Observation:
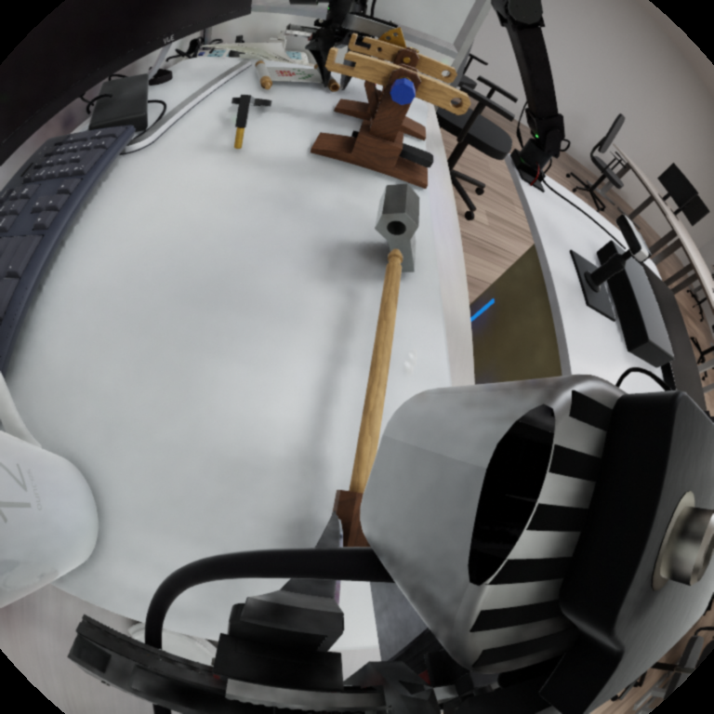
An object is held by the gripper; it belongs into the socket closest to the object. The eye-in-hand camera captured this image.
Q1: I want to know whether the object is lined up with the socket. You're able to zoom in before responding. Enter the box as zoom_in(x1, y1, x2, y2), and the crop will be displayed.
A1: zoom_in(360, 210, 460, 310)
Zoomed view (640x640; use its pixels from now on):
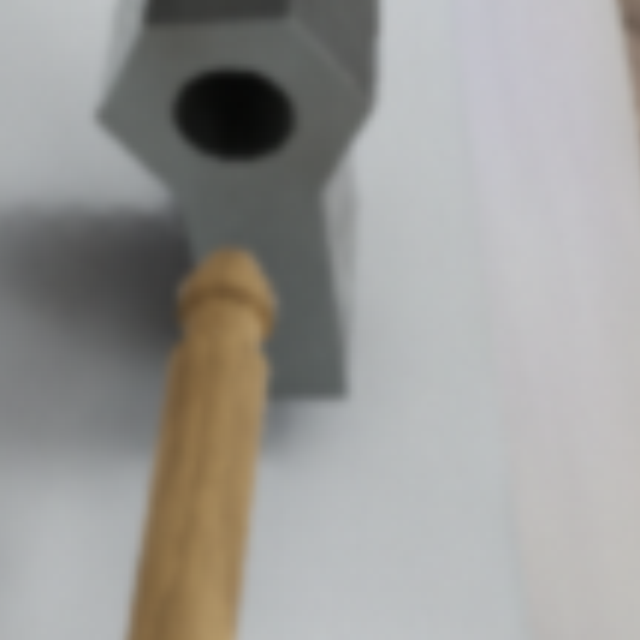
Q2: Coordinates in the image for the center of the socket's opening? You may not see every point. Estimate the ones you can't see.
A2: (233, 115)
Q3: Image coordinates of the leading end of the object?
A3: (231, 267)
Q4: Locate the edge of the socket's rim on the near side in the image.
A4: (238, 69)
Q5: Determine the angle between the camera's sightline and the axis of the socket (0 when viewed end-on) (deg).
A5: 41
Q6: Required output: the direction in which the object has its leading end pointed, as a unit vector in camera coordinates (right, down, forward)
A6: [0.17, -0.88, 0.44]
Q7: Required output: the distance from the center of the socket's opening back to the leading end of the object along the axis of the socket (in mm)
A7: 9
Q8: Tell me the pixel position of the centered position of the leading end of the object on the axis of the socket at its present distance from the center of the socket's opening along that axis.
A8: (227, 175)
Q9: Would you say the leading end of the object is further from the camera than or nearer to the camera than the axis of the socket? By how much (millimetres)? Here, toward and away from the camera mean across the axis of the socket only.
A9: 13 mm further
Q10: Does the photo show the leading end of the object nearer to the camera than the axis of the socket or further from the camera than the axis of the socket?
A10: further
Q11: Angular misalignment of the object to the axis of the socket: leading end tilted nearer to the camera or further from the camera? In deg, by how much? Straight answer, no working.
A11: 1 degree further
